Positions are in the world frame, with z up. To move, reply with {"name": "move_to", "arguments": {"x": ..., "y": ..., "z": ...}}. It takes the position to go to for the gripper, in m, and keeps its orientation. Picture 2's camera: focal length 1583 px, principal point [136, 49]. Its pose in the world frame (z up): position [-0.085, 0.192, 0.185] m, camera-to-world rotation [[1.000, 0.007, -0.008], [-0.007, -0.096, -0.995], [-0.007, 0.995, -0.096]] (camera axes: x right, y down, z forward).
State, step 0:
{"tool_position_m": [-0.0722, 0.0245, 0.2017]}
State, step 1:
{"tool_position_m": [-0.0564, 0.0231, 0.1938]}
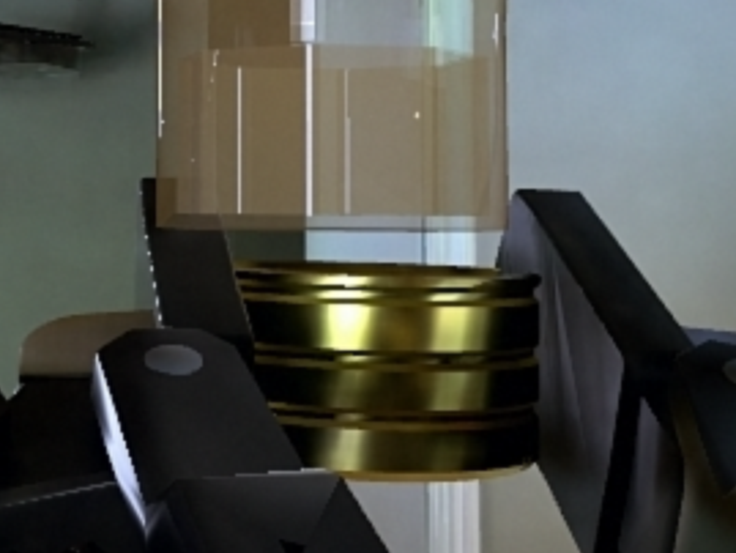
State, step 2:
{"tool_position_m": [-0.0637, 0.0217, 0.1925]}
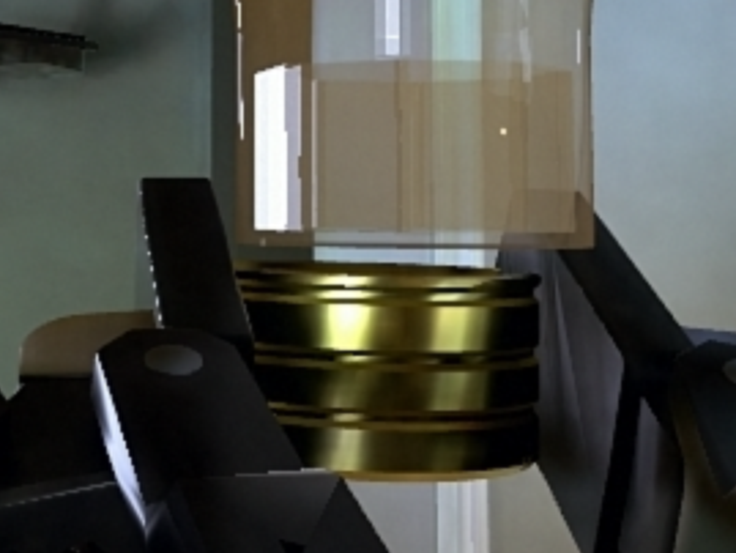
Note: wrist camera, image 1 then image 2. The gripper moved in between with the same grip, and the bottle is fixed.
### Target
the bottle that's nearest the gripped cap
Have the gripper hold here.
{"name": "move_to", "arguments": {"x": -0.0637, "y": 0.0217, "z": 0.1925}}
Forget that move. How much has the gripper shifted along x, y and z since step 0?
[0.0085, -0.0028, -0.0092]
